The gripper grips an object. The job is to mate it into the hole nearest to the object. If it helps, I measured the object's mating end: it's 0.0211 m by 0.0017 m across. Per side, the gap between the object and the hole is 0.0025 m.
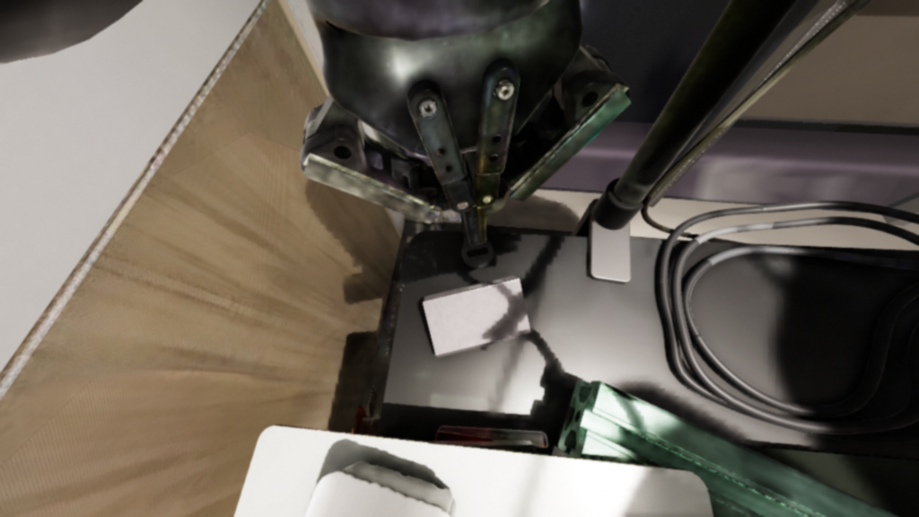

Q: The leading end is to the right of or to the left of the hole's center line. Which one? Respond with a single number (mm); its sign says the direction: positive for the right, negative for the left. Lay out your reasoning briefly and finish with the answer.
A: Leading end at [480, 267], hole at [485, 284]
Gap along the axis ≈ 11.2 mm
Pushed straight in, it lands at [484, 283]
Its miss has a component of 1.0 px to the left
Scale that way ≈ 1.49 px/mm
Offset = 1.0 / 1.49 = 0.7 mm
Answer: -0.7
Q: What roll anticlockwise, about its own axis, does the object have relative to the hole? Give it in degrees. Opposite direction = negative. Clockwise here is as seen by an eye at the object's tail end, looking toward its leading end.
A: -8
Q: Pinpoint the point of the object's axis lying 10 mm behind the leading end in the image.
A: [477, 253]
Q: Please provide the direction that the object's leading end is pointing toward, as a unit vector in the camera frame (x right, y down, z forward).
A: [0.21, 0.97, 0.12]
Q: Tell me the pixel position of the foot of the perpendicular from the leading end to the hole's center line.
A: [481, 268]
